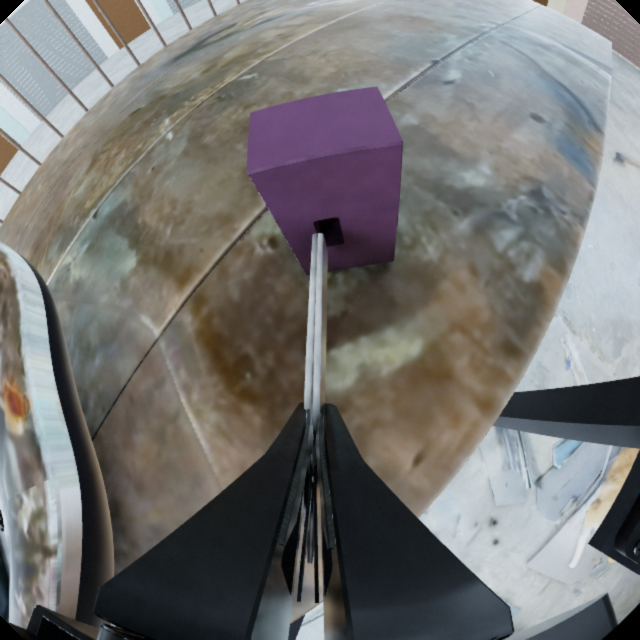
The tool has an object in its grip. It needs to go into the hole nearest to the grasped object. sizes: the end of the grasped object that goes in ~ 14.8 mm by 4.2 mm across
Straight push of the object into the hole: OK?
Not yet. Swing the object's tail end 8.0 deg to the right, pivoting on its leading end. Roll it 2.6 deg anticlockwise, as seen from its tail end. Shift the object 4.0 mm to the right. Then slide it straight in.
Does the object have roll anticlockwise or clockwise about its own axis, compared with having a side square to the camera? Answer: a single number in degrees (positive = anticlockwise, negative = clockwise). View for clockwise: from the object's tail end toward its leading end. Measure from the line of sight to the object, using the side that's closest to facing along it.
+8.8
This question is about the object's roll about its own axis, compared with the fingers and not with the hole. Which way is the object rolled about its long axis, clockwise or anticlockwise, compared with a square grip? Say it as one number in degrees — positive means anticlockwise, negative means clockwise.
+8.2
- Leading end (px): (320, 242)
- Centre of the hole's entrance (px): (329, 233)
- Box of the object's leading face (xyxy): [312, 232, 328, 251]
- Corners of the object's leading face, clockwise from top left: (312, 232), (323, 232), (328, 251), (318, 251)
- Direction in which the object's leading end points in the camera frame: [0.03, -0.96, 0.26]
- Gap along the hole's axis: 3.7 mm
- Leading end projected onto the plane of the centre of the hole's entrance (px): (319, 234)
